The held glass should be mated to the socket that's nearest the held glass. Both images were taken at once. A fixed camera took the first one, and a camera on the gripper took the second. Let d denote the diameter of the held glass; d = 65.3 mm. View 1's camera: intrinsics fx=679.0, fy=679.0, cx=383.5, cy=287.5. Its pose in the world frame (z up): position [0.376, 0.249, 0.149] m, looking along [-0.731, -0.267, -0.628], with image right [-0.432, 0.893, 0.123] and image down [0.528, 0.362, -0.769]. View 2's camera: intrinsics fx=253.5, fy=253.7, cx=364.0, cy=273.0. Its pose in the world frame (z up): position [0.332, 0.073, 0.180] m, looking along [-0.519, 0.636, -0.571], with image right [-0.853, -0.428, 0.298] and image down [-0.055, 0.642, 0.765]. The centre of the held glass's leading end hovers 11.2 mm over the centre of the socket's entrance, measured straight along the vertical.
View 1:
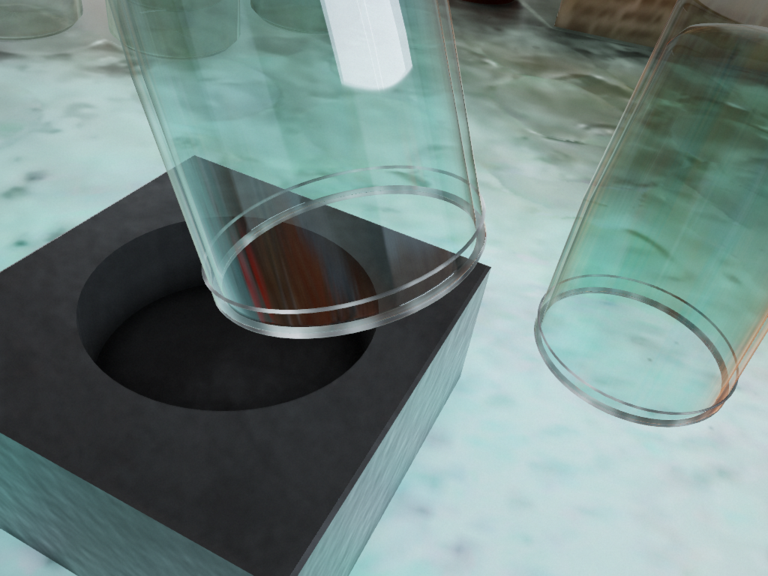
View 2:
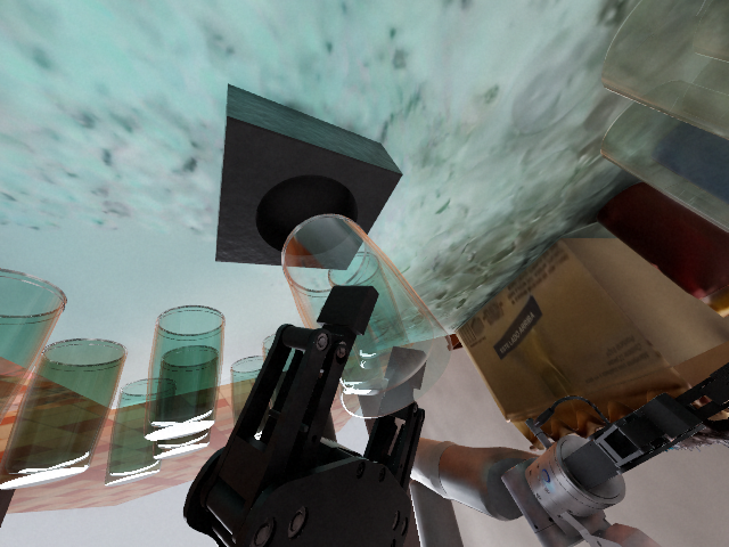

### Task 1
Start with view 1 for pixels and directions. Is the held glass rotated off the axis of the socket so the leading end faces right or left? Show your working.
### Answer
Leading end at [348, 254]
50 mm back along its center line: [290, 35]
If it were straight, that would be at [372, 40]
The difference has a component of 81.1 px left
At about 5.27 px/mm, that's 81.1 / 5.27 = 15.4 mm
Its back end leans asin(15.4 / 50) = 18° that way, so its leading end points right
Final answer: right
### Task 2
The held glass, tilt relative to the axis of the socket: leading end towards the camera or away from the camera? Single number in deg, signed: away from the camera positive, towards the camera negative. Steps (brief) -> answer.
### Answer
If it were straight, the held glass would be seen about 54° from end-on
It's seen about 62° from end-on
Its back end leans 62 - 54 = 8° away from the camera, so its leading end points towards the camera
Final answer: -8
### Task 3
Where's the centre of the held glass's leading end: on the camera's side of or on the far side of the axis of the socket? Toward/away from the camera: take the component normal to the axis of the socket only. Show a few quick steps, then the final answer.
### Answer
View 1: leading end at [348, 254], socket at [234, 297]
View 2: leading end at [326, 255], socket at [309, 221]
Let g be the gap along the axis, d the offset away from view 1's camera, and s the offset to the right in view 1
s ≈ 25.9 mm
In view 1 it looks 9.6 mm out along the axis: 0.76 g + 0.65 d - 0.07 s = 9.6
In view 2 it looks 5.1 mm across the axis (right is positive): 1.0 d + 0.03 s = 5.1
Solving: g = 11.3 mm, d = 4.3 mm
Final answer: far side
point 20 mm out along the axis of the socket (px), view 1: [232, 227]
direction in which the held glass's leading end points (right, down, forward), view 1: [0.20, 0.83, 0.53]
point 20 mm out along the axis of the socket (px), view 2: [315, 241]
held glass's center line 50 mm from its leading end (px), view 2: [350, 294]
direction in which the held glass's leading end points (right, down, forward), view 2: [-0.39, -0.50, 0.77]
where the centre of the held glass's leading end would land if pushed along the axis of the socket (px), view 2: [323, 245]
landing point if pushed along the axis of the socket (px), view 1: [344, 291]
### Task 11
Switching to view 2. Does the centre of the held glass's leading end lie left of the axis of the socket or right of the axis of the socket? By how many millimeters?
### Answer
right, 4.6 mm
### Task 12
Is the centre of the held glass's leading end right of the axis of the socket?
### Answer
yes
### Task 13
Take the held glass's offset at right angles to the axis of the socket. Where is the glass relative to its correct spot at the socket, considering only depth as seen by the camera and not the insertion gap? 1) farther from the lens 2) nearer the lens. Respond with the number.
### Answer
1
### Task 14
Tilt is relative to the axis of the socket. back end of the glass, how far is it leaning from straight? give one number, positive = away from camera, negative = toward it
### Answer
-18°
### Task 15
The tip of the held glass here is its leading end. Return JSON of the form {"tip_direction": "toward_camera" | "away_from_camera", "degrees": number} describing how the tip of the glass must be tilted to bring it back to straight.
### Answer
{"tip_direction": "toward_camera", "degrees": 18}
